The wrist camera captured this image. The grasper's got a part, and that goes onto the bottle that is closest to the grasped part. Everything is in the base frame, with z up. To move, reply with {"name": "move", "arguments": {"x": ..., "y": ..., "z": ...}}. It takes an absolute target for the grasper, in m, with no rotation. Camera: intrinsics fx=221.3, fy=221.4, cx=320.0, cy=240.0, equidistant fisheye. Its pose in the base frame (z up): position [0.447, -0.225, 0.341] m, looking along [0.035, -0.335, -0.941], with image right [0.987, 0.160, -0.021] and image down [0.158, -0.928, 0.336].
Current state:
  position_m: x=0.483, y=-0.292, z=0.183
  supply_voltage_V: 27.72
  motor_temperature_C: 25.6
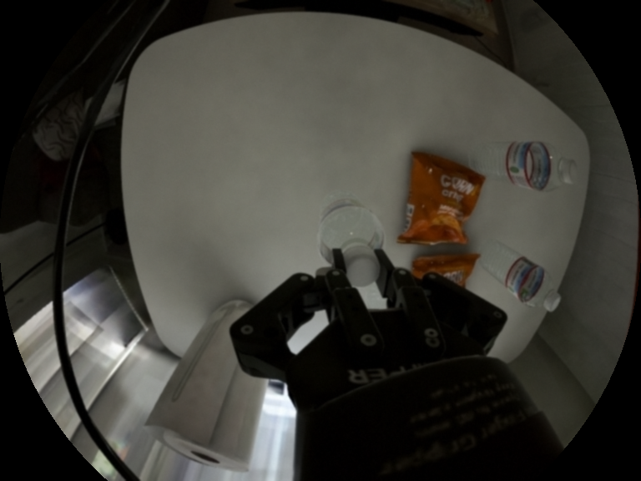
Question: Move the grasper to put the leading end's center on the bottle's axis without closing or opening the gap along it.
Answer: {"name": "move", "arguments": {"x": 0.482, "y": -0.290, "z": 0.183}}

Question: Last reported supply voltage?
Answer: 27.72 V
